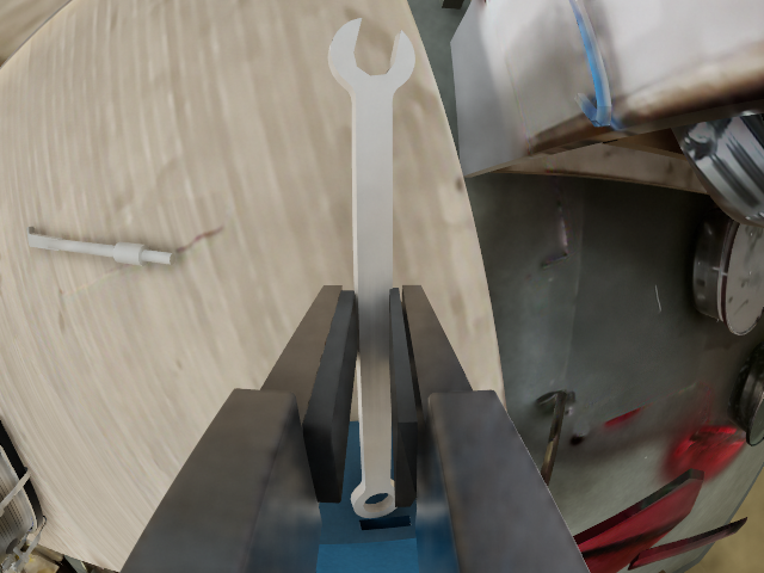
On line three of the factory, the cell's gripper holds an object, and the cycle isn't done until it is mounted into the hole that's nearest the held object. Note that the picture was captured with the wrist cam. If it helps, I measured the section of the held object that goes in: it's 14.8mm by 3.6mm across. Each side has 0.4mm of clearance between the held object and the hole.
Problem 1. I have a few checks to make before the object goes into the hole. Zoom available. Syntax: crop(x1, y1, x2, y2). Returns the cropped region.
crop(290, 380, 470, 560)
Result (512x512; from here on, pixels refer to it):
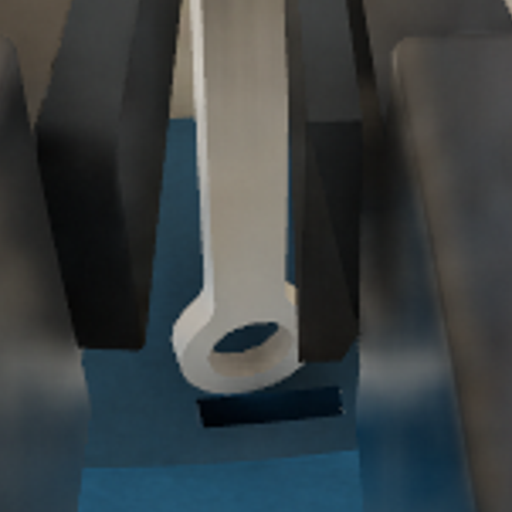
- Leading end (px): (247,379)
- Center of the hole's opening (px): (268,407)
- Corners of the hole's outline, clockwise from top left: (196,398), (339,385), (343,414), (195,428)
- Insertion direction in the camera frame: [0.11, 0.97, 0.22]
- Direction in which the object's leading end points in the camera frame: [0.01, 0.96, 0.27]
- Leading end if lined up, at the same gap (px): (267,400)
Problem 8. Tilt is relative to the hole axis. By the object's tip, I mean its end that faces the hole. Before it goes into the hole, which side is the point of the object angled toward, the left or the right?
It's angled toward the left.
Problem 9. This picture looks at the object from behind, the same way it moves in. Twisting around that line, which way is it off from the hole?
Counterclockwise.
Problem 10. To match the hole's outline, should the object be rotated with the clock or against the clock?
with
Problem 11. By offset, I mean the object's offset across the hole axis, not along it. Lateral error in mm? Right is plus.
-1.7 mm
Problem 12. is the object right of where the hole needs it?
no
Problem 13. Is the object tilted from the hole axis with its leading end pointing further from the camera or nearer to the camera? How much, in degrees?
Further, 4 degrees
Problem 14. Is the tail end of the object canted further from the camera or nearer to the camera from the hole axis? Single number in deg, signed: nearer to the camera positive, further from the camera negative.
4
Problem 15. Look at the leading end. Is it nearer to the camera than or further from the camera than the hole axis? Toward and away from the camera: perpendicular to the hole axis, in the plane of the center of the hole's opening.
Further
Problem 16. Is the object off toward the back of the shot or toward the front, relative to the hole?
Toward the back
